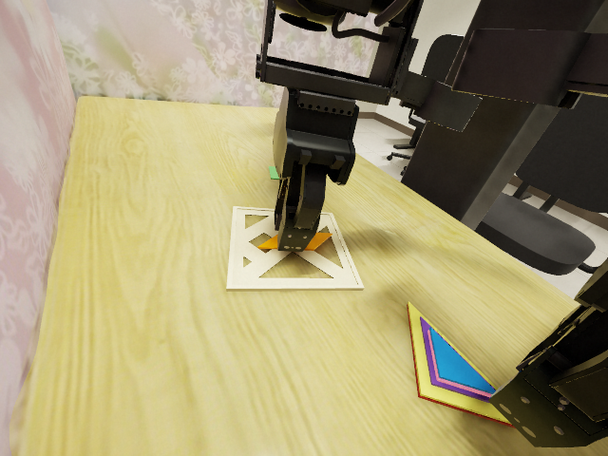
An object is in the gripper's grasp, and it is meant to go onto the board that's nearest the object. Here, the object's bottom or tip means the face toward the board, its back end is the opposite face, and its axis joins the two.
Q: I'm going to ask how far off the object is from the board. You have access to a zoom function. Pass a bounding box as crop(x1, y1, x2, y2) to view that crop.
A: crop(160, 130, 420, 390)
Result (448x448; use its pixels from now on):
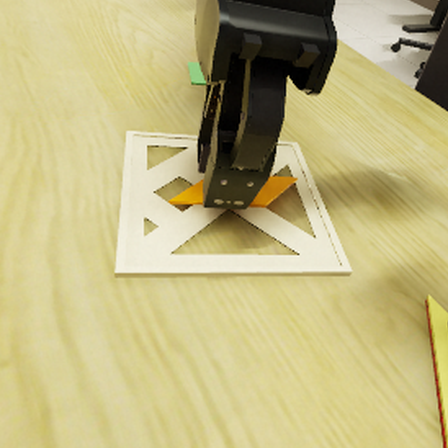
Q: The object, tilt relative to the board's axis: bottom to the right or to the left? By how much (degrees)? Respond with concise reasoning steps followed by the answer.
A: Bottom at x=237, y=190
10 mm back along its center line: x=240, y=179
If it were straight, that would be at x=240, y=179
The difference has a component of 0.1 px to the right
At about 1.56 px/mm, that's 0.1 / 1.56 = 0.1 mm
Its back end leans asin(0.1 / 10) = 1° that way, so its bottom points to the left
=> left, 1 deg
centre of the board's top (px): x=226, y=194
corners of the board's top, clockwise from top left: x=132, y=135, x=292, y=146, x=342, y=268, x=124, y=269
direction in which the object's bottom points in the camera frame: [-0.19, 0.78, 0.59]
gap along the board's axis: 3.0 mm
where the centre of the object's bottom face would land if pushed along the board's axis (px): x=237, y=194
